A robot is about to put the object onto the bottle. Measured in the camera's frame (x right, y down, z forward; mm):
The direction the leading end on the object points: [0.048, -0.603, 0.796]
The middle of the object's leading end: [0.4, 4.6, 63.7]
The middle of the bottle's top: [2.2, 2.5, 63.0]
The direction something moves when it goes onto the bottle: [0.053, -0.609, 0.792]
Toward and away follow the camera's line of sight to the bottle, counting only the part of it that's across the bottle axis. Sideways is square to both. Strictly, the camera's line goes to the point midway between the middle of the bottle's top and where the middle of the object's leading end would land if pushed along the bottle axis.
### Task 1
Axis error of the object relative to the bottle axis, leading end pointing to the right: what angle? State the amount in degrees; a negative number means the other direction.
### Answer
0
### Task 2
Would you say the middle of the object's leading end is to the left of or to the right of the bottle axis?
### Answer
left
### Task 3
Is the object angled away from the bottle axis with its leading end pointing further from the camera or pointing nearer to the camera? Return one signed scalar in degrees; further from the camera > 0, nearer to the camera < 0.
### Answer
0
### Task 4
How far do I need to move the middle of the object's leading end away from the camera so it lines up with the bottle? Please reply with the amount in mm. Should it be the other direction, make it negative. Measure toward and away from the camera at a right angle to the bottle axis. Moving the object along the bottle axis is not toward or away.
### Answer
-2.1
